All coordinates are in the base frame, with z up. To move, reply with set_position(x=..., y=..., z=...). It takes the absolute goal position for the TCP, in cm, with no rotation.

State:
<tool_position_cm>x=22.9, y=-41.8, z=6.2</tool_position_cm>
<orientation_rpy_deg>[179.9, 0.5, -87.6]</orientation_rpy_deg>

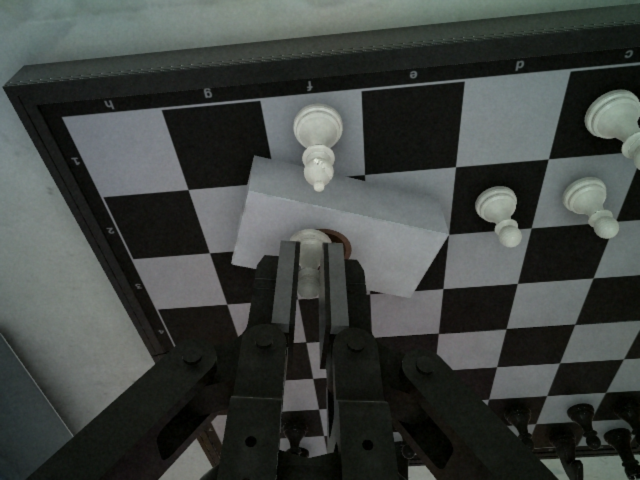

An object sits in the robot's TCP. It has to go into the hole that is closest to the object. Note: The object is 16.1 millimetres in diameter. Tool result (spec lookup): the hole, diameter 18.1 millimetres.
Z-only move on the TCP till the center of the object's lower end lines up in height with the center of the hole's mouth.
set_position(x=22.9, y=-41.8, z=6.0)
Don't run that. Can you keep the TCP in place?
set_position(x=22.9, y=-41.8, z=6.2)
